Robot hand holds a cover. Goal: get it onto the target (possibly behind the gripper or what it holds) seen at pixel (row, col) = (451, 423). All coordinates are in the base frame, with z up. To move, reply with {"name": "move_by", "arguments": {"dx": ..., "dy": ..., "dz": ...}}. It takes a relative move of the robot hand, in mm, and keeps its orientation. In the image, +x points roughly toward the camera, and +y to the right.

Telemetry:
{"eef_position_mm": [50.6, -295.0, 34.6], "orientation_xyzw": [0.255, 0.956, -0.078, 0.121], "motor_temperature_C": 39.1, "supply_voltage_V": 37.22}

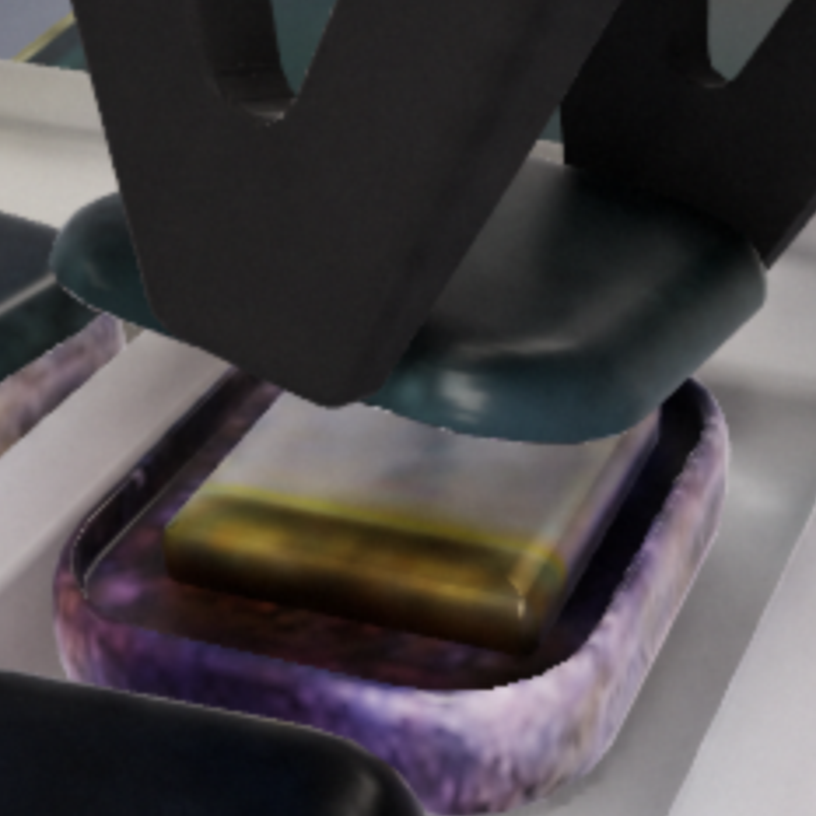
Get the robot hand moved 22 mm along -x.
{"name": "move_by", "arguments": {"dx": -22.0, "dy": 0.0, "dz": 0.0}}
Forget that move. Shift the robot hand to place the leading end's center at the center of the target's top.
{"name": "move_by", "arguments": {"dx": 1.7, "dy": -1.2, "dz": -12.6}}
